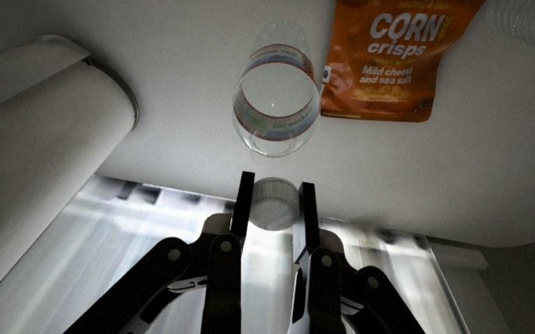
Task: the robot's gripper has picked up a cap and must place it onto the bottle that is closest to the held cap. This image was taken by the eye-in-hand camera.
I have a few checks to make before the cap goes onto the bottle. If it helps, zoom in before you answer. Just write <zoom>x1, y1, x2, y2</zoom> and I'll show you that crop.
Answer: <zoom>200, 60, 380, 240</zoom>
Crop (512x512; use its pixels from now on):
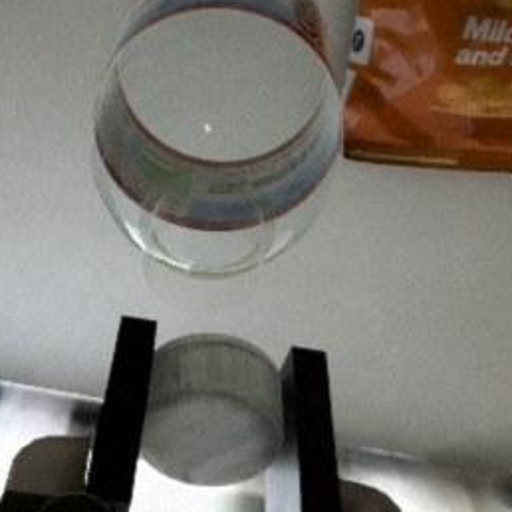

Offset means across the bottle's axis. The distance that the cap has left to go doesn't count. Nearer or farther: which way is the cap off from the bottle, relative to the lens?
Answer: Farther

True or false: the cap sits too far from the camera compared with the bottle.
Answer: True

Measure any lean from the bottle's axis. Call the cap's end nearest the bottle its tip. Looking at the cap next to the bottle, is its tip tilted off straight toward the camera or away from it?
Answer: Its tip is tilted off away from the camera.
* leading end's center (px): [210, 386]
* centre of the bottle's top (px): [206, 230]
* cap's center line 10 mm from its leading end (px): [208, 424]
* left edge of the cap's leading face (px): [139, 381]
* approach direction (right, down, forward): [0.07, -0.69, 0.72]
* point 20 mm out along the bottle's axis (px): [200, 293]
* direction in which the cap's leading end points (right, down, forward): [0.05, -0.62, 0.79]
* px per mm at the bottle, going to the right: 4.6
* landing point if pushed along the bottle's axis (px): [217, 284]
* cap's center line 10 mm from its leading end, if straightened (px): [207, 428]
